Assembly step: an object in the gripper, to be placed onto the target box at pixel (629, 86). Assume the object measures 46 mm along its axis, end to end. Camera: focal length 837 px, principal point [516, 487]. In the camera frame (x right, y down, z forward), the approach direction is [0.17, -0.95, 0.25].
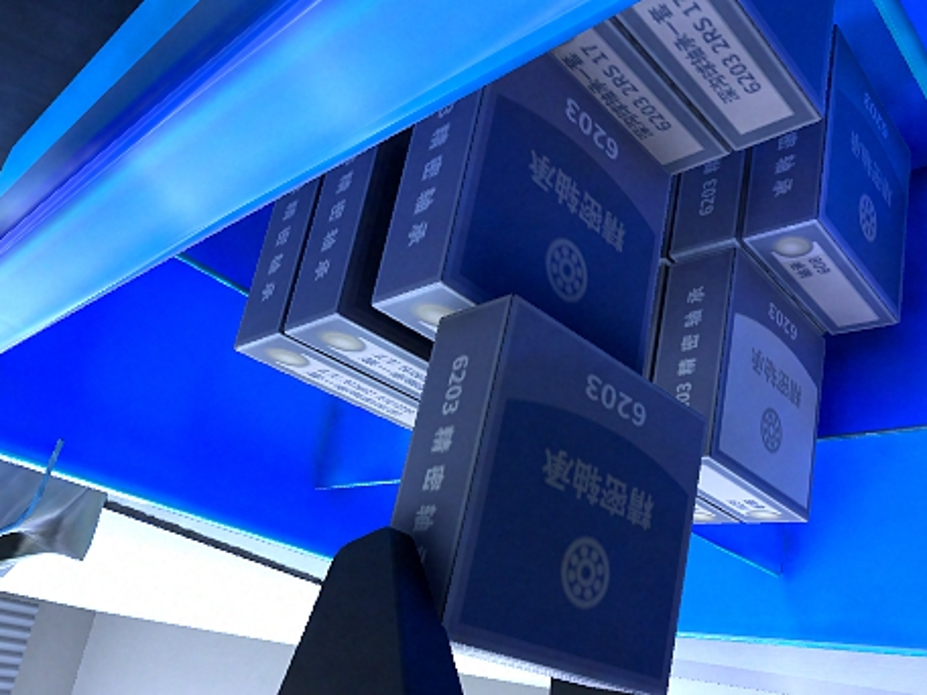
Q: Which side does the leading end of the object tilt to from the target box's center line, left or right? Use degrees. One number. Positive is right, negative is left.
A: 1.2
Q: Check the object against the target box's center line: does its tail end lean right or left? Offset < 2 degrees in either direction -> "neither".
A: neither
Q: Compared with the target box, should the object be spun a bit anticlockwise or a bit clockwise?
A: clockwise
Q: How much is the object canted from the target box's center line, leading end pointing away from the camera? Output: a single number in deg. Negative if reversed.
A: 0.2
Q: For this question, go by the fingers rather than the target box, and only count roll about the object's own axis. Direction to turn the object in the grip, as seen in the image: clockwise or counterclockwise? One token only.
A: clockwise
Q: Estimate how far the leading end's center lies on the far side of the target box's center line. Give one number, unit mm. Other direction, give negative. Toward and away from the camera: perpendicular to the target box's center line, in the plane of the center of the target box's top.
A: 7.5
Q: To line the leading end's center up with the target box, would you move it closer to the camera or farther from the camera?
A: Closer
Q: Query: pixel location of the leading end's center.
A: [582, 370]
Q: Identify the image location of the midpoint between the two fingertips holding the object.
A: [505, 583]
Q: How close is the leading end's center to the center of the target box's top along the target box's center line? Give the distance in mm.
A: 45.9 mm
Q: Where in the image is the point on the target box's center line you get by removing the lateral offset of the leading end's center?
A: [585, 349]
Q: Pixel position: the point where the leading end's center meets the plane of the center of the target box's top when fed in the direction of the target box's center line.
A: [625, 118]
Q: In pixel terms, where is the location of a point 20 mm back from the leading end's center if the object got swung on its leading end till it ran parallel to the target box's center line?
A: [562, 494]
